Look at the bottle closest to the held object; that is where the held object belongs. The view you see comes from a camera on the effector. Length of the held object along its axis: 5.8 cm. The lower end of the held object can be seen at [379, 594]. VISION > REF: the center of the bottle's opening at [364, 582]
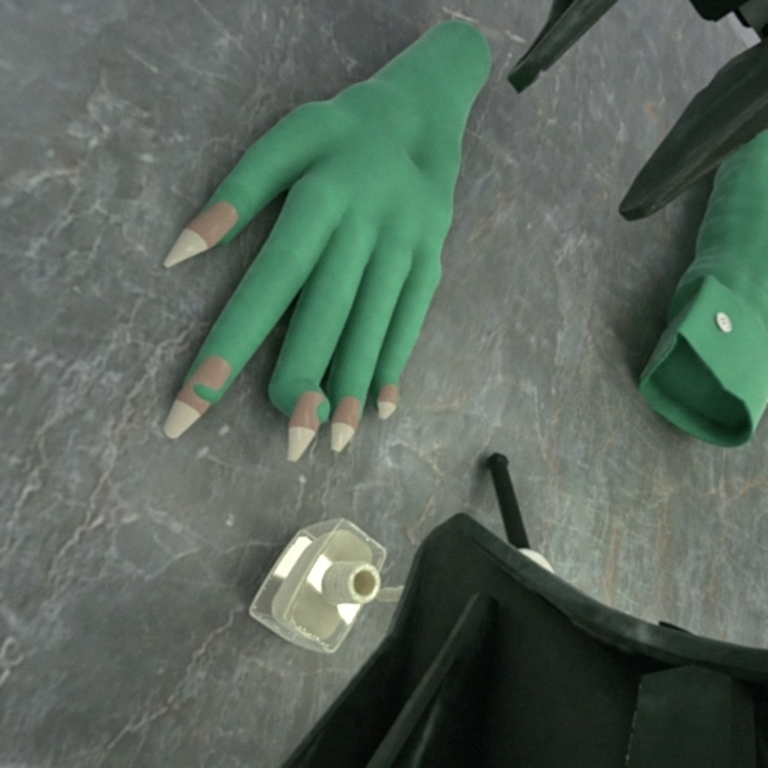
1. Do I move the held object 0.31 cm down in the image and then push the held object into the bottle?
No. That move goes the wrong way. Tilt the held object's tail end 3 deg away from the camera, pivoting on its leading end. Shift the held object 0.31 cm up in the image. Then guide it straight in.
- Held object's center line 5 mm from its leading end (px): [388, 594]
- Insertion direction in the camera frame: [-0.56, 0.26, 0.79]
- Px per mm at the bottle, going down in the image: 3.8
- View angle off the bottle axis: 32 deg
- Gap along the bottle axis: 0.72 cm
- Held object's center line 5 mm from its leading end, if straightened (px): [389, 594]
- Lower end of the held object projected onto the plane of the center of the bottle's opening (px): [364, 594]
